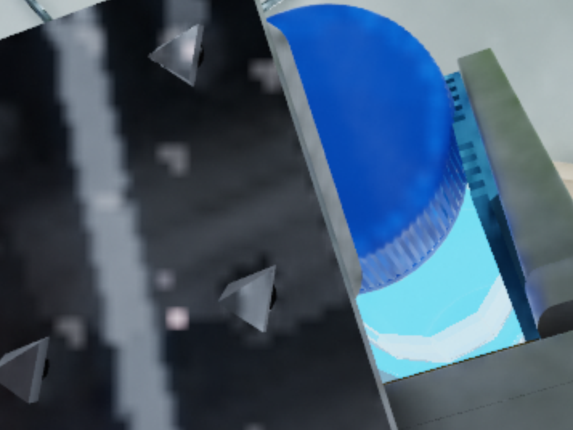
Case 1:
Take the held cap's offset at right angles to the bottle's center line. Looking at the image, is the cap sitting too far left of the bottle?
Yes
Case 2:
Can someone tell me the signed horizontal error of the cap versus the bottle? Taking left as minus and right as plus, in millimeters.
-6.2 mm
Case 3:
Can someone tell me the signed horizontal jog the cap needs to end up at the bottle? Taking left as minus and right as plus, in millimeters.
+6.2 mm
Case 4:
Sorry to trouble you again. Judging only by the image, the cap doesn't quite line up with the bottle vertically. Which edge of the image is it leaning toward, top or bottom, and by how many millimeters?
Top, 6.2 mm
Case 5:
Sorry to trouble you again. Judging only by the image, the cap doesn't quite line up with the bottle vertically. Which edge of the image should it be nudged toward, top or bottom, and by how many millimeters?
Bottom, 6.2 mm
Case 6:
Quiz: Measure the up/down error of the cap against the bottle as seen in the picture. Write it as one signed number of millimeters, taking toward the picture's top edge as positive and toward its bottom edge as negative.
+6.2 mm
